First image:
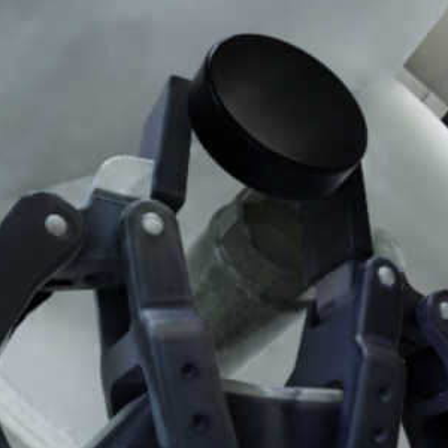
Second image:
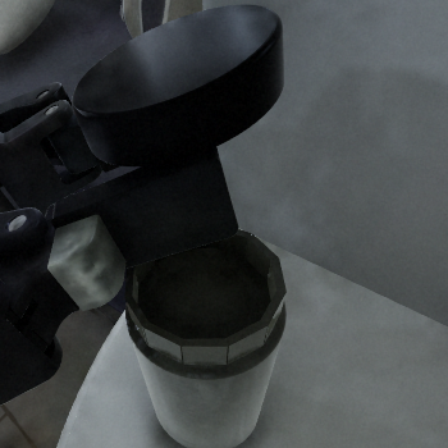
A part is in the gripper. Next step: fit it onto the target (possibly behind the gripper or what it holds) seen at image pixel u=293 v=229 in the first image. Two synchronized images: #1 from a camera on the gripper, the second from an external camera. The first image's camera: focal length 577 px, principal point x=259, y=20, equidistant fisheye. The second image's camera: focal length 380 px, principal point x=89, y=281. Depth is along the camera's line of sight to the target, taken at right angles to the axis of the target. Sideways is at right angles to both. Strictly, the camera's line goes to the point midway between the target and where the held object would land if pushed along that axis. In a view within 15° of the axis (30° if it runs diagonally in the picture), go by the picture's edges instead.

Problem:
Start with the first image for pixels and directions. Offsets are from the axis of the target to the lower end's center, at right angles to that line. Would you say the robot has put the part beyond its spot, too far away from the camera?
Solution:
No

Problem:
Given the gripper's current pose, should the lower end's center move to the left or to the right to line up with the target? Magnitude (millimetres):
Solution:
Right, 23.0 mm

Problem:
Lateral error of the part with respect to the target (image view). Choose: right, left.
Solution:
Left

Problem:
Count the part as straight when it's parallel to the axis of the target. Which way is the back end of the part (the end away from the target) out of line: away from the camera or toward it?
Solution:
Toward it

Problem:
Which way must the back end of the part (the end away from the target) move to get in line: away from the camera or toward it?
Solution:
Away from the camera
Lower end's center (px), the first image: x=268, y=127
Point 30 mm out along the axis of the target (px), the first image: x=353, y=161
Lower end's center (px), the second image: x=177, y=108
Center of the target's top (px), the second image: x=199, y=278
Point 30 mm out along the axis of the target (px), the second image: x=196, y=186
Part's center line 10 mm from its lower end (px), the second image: x=167, y=65
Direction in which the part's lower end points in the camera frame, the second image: [0.38, 0.63, 0.68]
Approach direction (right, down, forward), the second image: [0.25, 0.59, 0.77]
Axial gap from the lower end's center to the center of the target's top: 30.7 mm
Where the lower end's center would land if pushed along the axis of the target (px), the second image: x=184, y=204
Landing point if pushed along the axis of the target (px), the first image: x=210, y=204
